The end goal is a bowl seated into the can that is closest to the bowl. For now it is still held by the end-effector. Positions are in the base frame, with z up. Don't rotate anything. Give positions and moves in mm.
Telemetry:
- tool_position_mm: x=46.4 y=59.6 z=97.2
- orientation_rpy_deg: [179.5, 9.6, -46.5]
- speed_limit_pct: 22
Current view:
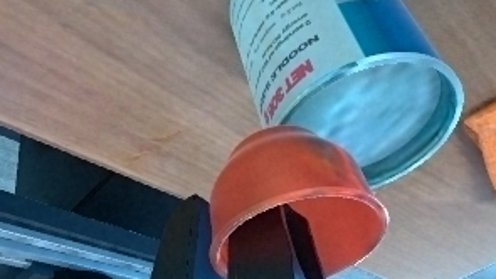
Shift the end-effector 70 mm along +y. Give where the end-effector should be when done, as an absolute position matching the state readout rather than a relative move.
x=46.4 y=129.6 z=97.2
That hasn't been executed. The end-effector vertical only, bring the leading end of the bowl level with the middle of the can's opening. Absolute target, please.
x=46.4 y=59.6 z=88.2
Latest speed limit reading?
22%
